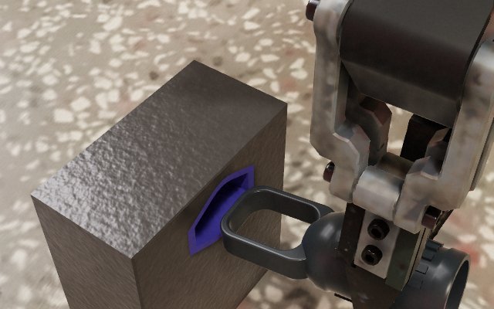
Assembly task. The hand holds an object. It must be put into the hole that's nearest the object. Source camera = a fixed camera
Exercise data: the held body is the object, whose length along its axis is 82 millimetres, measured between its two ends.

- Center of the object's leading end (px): (234,213)
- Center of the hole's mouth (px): (222,209)
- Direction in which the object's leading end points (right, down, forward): [-0.84, -0.27, 0.48]
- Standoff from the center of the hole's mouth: 4.8 mm
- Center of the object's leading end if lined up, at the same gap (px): (233,215)
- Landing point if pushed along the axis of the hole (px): (223,207)
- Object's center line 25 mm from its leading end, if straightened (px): (292,246)
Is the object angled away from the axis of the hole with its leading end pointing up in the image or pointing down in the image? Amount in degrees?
Down, 7.9°
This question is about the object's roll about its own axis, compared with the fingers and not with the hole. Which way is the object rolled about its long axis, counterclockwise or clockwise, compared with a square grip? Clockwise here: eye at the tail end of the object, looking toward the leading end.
Counterclockwise
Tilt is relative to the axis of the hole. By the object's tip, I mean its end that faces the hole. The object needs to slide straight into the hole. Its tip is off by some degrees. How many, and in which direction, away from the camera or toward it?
5.7 degrees, away from the camera.
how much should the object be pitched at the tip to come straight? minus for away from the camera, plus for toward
+5.7°
